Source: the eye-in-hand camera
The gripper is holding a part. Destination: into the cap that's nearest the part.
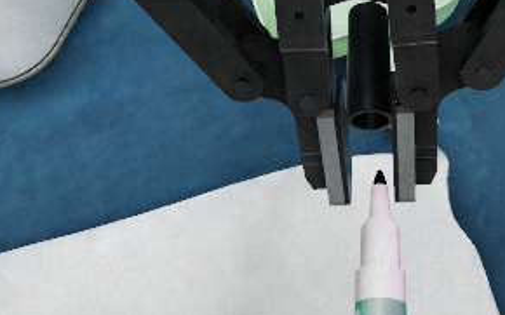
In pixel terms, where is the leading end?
[379, 170]

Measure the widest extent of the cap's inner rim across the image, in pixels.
38

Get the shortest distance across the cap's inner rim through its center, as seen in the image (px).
17

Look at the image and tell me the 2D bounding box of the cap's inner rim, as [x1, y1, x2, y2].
[351, 112, 389, 129]

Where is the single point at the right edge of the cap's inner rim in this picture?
[389, 120]

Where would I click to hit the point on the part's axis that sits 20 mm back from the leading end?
[380, 229]

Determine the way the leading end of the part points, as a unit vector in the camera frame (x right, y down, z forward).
[0.02, -0.84, 0.54]

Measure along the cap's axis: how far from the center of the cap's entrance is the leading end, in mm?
19.0 mm

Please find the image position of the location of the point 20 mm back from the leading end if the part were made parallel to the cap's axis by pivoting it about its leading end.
[381, 231]

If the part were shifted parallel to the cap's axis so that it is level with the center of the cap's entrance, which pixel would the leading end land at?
[378, 117]

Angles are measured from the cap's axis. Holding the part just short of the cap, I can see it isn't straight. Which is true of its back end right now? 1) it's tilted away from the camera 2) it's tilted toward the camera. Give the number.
2

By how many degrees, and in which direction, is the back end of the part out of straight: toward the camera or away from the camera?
6°, toward the camera

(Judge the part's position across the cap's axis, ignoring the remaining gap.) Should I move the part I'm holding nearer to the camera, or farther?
I should move it farther.

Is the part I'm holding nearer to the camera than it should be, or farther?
It's nearer than it should be.

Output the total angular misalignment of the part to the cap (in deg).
6
